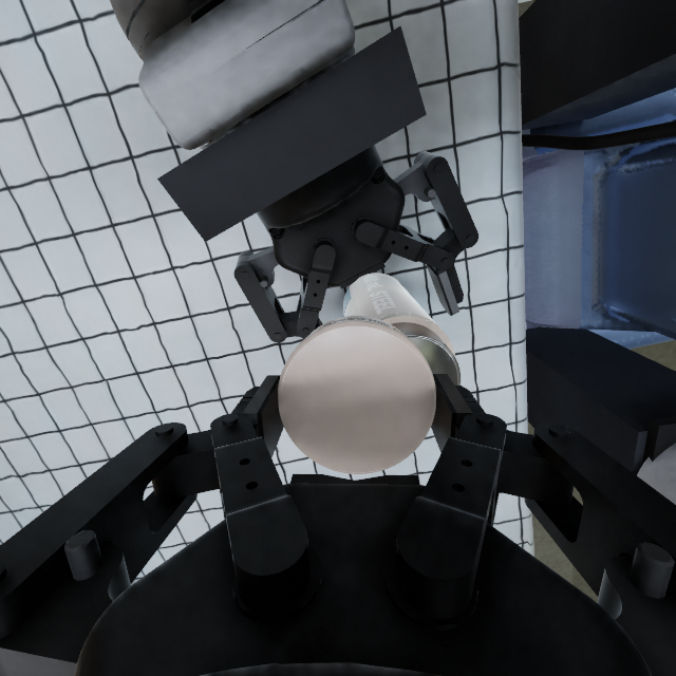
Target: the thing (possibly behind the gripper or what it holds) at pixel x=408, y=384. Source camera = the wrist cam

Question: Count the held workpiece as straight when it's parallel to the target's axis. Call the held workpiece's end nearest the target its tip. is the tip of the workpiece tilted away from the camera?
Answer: yes
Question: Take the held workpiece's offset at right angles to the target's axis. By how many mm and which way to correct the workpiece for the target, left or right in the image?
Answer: 24 mm right
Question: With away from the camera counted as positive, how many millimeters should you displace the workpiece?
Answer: 16 mm
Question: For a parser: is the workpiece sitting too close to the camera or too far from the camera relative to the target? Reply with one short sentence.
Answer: It is too close to the camera.
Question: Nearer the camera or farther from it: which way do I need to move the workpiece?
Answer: Farther from it.
